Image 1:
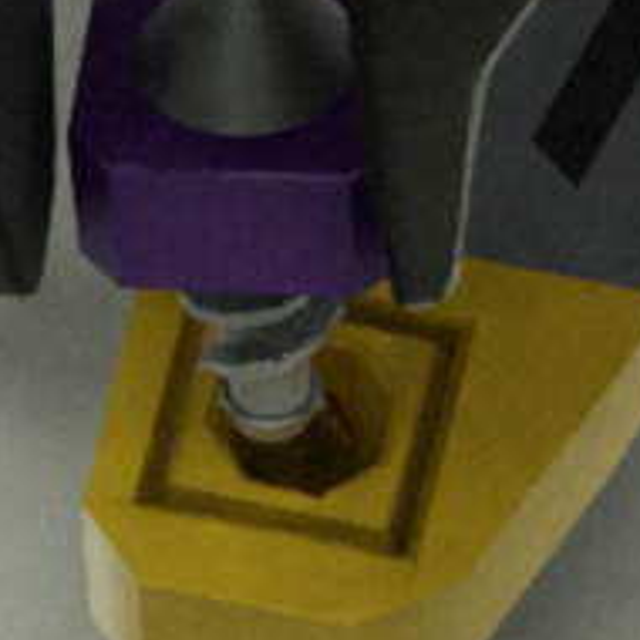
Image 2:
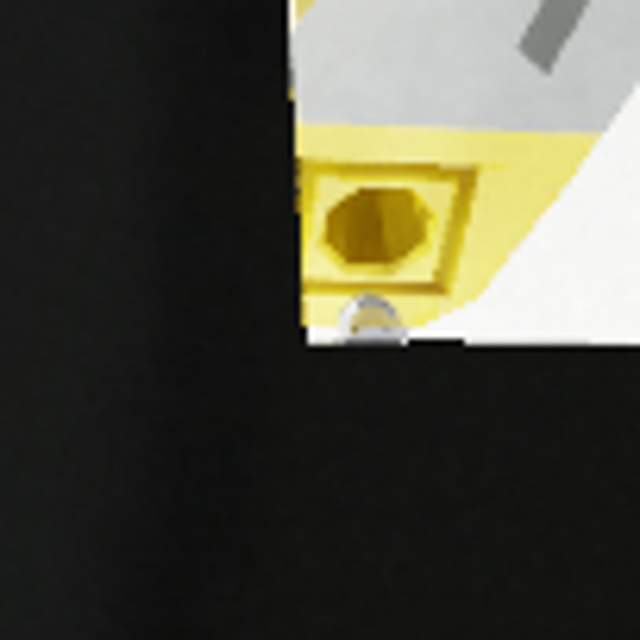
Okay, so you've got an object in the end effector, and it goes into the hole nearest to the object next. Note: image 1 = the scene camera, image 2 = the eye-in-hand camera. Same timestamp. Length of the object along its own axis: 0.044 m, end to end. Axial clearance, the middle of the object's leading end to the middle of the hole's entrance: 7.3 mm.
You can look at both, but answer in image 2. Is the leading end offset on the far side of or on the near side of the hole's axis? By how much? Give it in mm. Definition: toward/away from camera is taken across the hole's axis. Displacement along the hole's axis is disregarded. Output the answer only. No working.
far side, 4.7 mm

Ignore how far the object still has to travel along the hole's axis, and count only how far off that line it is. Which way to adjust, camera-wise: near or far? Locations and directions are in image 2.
Near.

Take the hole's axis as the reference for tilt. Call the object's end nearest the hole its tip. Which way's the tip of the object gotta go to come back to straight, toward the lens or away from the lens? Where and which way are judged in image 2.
Toward

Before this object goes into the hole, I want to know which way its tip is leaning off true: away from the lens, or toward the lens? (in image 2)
Away from the lens

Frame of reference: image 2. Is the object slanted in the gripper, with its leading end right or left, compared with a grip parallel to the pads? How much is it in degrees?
Unclear from this view: somewhere between 26° left and 4° right. A closer look or another angle would help.
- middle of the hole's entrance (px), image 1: [304, 410]
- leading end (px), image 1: [272, 416]
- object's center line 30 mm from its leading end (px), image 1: [250, 102]
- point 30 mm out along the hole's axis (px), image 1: [308, 175]
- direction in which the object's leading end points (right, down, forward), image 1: [0.07, 0.64, 0.77]
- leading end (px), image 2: [367, 310]
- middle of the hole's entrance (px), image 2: [377, 232]
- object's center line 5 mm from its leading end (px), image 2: [369, 336]
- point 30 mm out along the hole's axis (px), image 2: [411, 437]
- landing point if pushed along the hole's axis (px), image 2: [360, 264]
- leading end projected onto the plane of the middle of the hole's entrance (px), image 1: [272, 469]
